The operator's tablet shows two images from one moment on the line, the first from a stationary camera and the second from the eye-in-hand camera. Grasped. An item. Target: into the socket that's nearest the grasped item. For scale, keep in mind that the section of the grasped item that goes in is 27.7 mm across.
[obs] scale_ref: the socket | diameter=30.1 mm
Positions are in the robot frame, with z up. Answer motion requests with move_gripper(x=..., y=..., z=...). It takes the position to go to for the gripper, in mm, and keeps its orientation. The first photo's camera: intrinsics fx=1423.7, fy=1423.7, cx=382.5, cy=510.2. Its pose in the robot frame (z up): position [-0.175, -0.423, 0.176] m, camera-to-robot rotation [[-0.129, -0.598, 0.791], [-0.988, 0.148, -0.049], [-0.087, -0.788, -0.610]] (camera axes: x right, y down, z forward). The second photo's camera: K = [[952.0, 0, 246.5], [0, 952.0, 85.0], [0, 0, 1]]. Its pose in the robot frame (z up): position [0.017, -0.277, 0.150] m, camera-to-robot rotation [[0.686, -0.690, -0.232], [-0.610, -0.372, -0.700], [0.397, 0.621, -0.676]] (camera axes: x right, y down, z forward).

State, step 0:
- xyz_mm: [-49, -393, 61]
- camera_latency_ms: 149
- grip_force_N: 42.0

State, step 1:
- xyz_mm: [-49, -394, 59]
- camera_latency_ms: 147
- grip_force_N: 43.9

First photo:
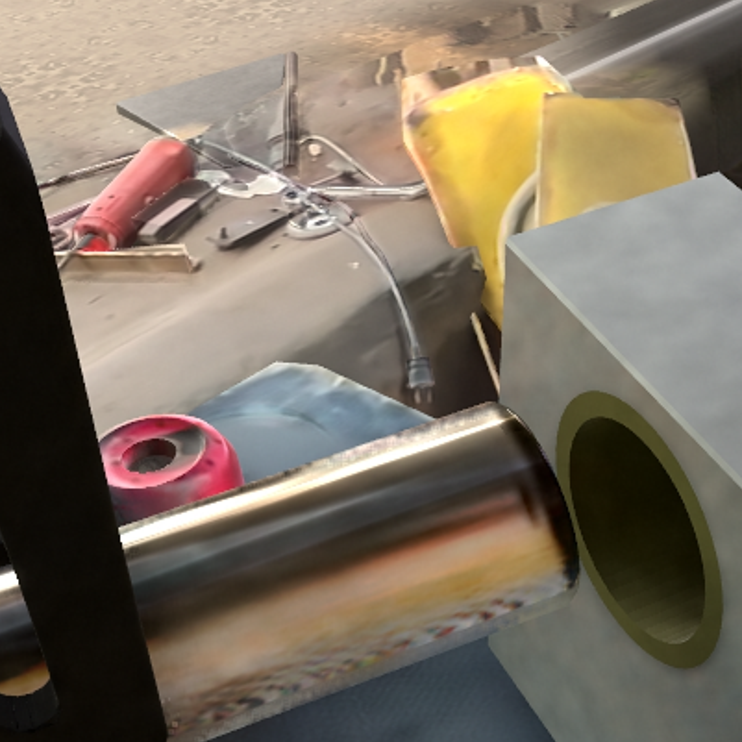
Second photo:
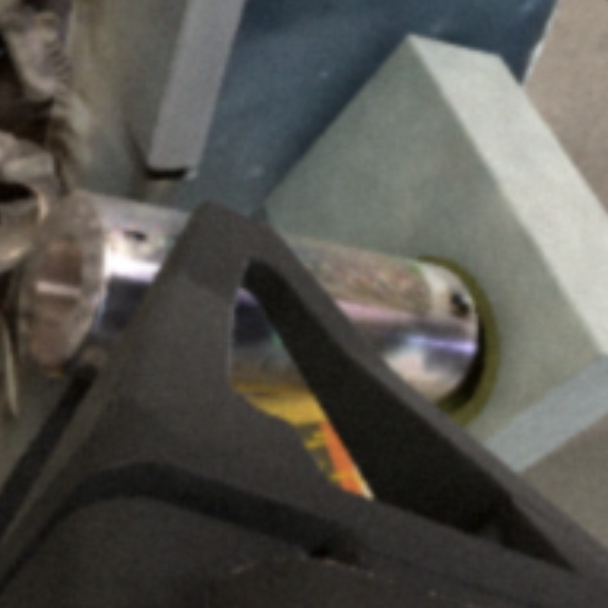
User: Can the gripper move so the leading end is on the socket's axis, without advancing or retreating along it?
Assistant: move_gripper(x=-56, y=-396, z=55)

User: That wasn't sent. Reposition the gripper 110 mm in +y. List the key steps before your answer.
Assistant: Now at [-49, -394, 59]
Move by [0, 110, 0]
x: -49 + 0 = -49
y: -394 + 110 = -284
z: 59 + 0 = 59
Final answer: move_gripper(x=-49, y=-284, z=59)

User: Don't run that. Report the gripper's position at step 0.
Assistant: [-49, -393, 61]
